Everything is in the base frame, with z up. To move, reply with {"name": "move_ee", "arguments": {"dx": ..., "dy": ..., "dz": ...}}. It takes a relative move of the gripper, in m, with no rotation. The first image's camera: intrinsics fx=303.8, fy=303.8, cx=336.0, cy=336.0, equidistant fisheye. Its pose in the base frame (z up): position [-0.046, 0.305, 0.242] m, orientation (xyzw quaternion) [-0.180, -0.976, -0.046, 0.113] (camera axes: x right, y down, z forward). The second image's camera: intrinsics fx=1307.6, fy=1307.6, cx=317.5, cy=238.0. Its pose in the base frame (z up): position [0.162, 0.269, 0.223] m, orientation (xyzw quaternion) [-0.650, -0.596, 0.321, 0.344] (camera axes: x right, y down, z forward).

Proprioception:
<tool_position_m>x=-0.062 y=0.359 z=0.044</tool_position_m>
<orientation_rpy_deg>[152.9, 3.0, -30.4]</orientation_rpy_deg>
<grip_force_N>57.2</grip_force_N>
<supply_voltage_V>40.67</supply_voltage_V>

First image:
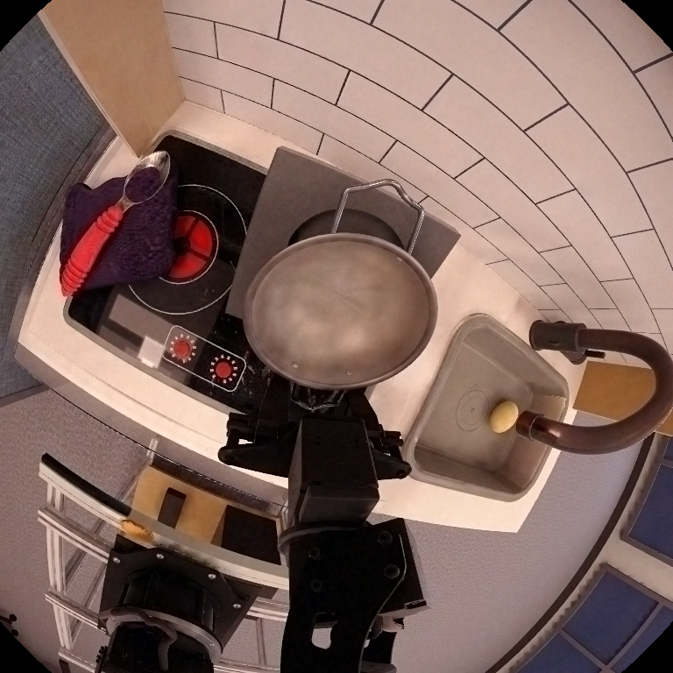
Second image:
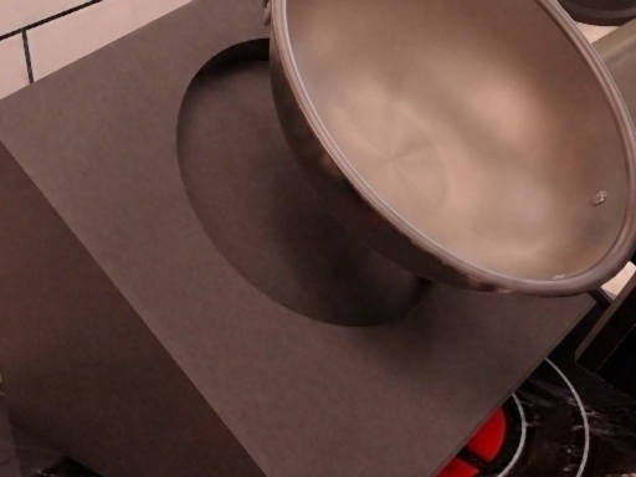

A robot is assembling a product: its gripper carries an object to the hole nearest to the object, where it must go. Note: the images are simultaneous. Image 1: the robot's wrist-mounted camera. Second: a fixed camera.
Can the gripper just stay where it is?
{"name": "move_ee", "arguments": {"dx": 0.000, "dy": 0.000, "dz": 0.000}}

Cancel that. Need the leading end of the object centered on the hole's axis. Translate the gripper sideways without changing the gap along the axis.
{"name": "move_ee", "arguments": {"dx": -0.004, "dy": -0.004, "dz": 0.005}}
